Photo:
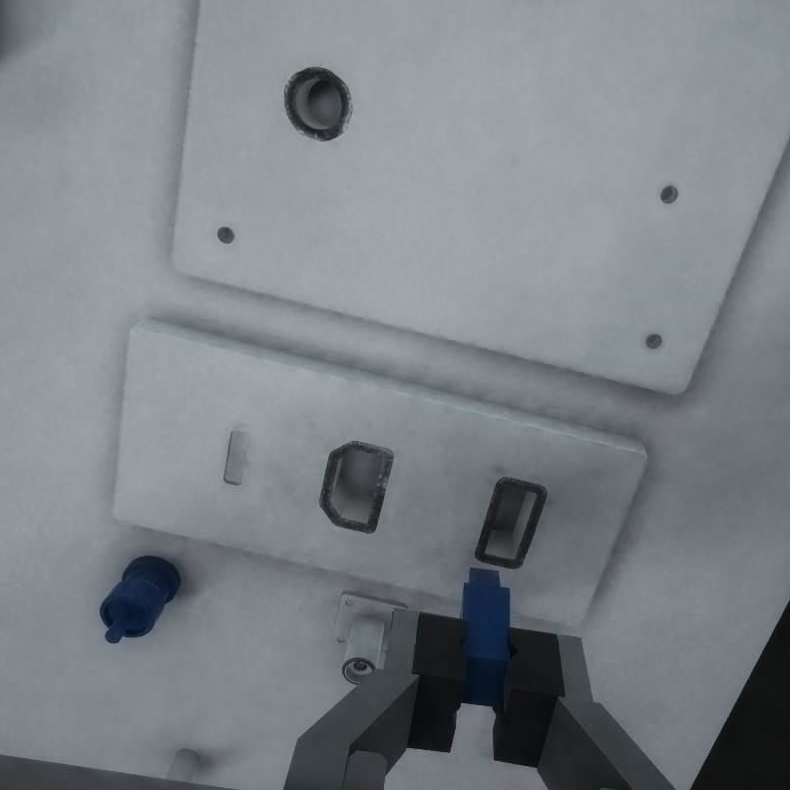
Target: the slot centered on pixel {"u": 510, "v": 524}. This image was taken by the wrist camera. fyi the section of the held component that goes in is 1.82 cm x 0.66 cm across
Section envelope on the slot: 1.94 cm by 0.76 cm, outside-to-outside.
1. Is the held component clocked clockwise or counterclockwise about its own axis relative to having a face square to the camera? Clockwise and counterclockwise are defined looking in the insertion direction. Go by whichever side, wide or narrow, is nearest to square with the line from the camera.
Clockwise
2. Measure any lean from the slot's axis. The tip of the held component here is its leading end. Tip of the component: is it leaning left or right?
Left.
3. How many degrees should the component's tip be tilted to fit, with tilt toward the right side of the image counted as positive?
2°
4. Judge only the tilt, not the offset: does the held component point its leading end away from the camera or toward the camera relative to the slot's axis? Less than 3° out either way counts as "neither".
Away
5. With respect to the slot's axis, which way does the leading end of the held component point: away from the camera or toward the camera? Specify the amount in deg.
Away, 11°
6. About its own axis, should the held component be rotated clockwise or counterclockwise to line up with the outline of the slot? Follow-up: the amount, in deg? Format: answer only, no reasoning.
Clockwise, 7°
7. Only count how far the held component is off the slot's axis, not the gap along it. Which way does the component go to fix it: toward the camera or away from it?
Toward the camera, 13 mm.
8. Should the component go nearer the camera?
Yes
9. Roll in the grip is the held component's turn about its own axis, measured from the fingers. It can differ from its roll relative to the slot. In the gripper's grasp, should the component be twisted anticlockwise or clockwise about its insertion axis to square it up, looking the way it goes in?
Clockwise
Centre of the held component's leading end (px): (479,605)
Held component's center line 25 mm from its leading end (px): (482,676)
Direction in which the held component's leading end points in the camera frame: [0.01, -0.18, 0.98]
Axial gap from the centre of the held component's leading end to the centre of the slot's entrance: 12 mm
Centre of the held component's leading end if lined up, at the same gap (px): (512,557)
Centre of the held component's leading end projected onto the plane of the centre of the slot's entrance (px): (479,571)
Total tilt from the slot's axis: 11°
